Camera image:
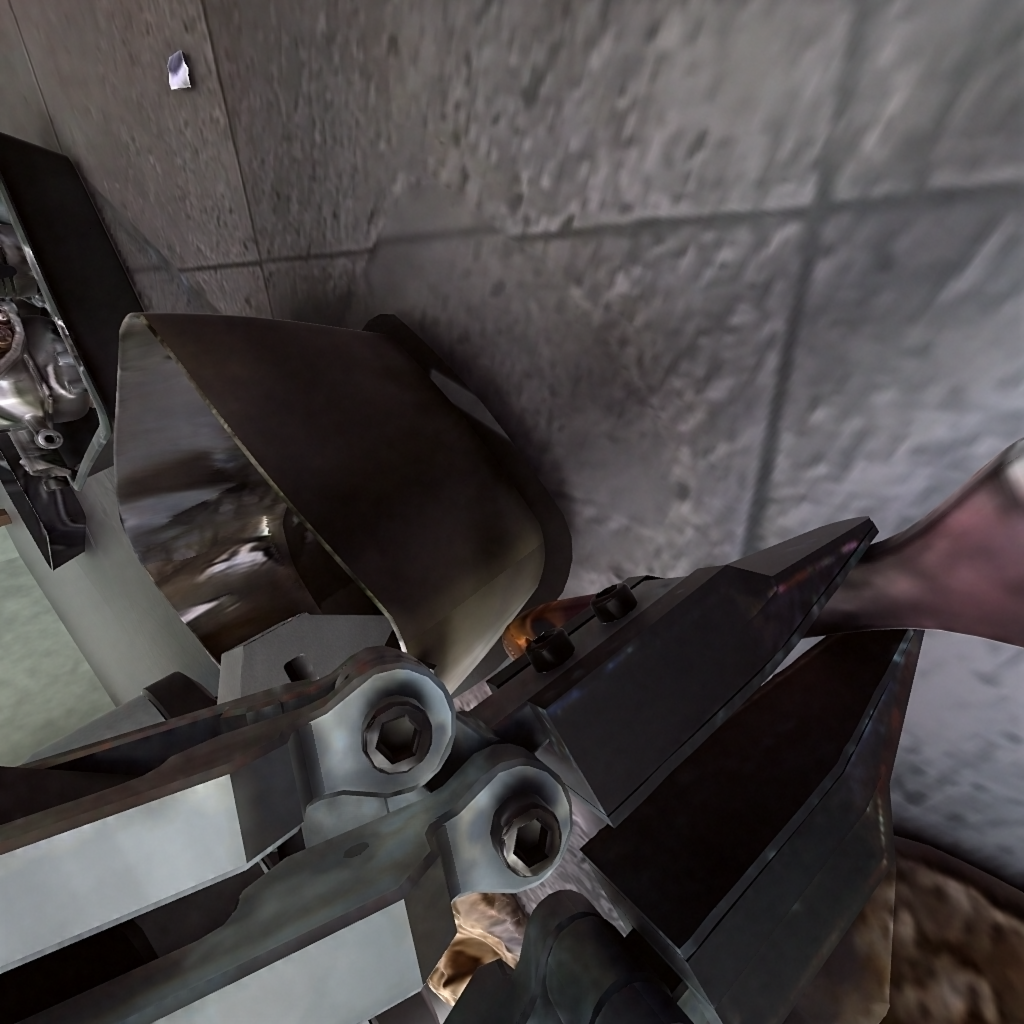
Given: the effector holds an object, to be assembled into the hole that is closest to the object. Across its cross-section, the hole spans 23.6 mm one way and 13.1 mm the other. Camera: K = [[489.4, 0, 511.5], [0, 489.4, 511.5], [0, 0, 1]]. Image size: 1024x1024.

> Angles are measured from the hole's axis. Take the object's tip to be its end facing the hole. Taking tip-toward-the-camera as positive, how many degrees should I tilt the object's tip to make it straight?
7 degrees

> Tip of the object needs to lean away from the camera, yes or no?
No

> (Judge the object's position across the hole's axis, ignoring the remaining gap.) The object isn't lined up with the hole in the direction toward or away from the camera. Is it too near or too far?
Too far

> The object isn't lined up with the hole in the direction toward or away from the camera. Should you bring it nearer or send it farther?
Nearer
